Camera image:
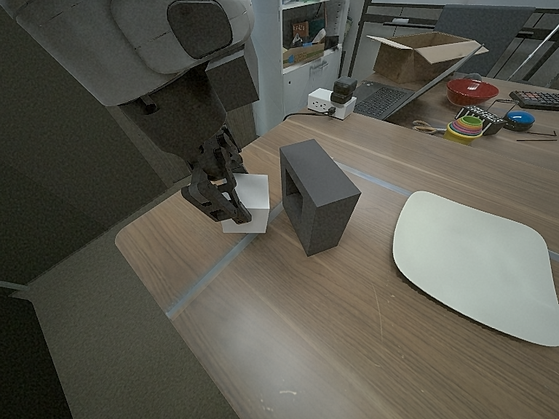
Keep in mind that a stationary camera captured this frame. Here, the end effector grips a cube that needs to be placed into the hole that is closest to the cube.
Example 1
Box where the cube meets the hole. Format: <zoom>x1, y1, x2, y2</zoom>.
<zoom>220, 140, 330, 250</zoom>
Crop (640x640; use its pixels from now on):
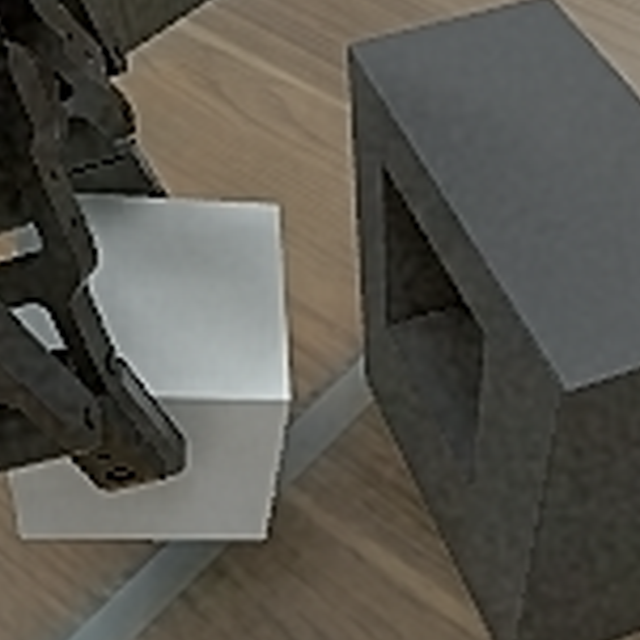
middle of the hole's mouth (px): (428, 329)
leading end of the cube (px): (272, 376)
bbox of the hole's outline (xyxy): [381, 161, 485, 490]
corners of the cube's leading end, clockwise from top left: (279, 203), (291, 399), (265, 540), (258, 358)
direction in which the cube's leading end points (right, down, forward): [0.99, 0.03, 0.17]
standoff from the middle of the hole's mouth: 43.8 mm
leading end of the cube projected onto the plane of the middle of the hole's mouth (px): (421, 330)
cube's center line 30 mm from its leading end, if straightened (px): (165, 408)
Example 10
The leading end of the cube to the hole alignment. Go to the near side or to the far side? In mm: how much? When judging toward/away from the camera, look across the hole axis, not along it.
Hard to tell from this view: probably between 9.0 mm to the near side and 9.0 mm to the far side. A closer look or another angle would help.
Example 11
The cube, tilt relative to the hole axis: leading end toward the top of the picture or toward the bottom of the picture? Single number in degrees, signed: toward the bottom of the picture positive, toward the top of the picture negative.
19
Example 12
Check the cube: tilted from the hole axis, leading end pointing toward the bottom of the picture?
yes
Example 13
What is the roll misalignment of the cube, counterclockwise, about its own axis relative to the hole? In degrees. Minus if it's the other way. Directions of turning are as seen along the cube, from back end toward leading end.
-3
